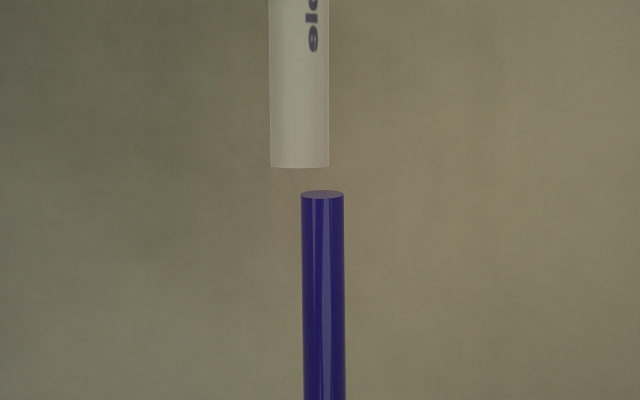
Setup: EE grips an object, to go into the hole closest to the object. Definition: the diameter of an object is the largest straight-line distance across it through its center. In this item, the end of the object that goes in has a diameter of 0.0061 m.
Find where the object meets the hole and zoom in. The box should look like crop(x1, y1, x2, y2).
crop(190, 100, 490, 400)
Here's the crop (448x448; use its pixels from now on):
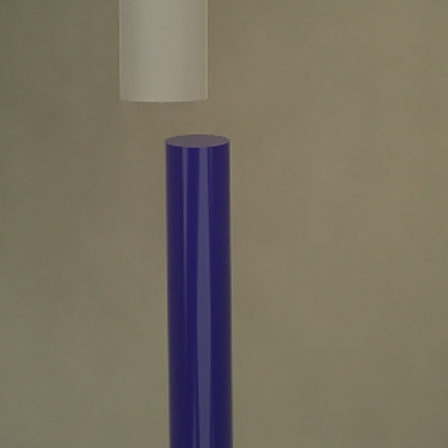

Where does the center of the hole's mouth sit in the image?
(163, 98)

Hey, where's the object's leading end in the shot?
(197, 140)

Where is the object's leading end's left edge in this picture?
(164, 141)

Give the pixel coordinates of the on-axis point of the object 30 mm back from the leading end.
(201, 439)

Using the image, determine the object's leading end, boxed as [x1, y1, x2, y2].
[164, 134, 229, 147]

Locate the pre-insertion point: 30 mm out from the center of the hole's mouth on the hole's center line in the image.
(165, 402)

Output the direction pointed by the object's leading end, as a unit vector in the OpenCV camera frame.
[-0.01, -0.98, -0.21]

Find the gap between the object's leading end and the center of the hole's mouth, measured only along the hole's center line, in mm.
4 mm

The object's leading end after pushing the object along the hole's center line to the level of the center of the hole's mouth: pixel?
(197, 100)

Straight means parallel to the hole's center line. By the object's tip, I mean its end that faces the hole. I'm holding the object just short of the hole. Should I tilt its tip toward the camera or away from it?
Away from the camera.

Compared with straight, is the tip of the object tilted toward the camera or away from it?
The tip is tilted 4° toward the camera.

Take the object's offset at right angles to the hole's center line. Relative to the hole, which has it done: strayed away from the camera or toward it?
toward

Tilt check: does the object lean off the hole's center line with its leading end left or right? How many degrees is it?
Left, 1 deg

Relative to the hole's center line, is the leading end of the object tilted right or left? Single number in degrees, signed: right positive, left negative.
-1
